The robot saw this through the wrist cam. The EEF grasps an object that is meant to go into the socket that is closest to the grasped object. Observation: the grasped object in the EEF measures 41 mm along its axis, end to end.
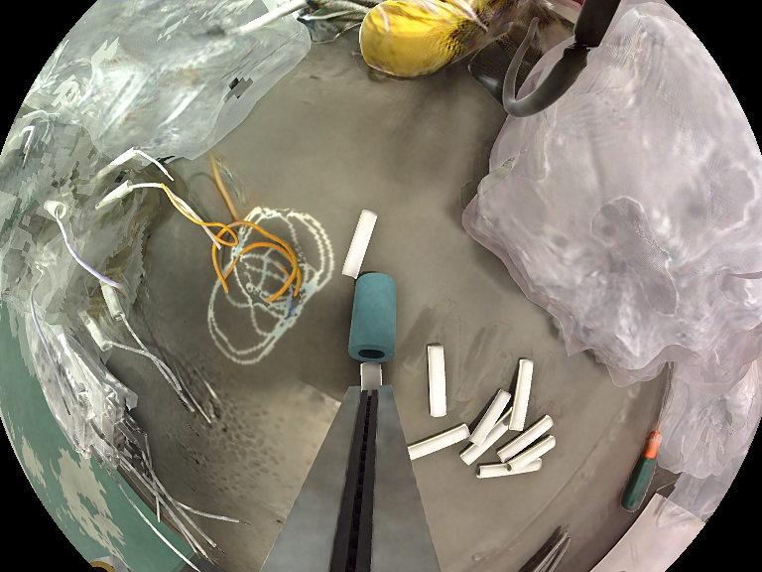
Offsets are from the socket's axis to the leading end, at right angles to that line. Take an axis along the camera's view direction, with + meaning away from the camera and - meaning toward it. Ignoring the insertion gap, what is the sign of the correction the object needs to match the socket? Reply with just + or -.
-
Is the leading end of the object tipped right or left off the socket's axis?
left
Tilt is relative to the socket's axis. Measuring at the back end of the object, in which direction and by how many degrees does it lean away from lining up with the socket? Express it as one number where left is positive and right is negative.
-6°
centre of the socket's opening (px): [371, 354]
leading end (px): [370, 363]
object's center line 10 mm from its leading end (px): [371, 388]
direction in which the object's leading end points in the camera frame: [-0.05, -0.85, 0.52]
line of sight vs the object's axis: 75°
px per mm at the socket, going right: 2.6
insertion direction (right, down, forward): [0.04, -0.79, 0.61]
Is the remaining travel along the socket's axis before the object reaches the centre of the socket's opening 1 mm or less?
no
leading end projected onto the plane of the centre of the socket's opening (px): [371, 355]
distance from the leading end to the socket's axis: 1.5 mm
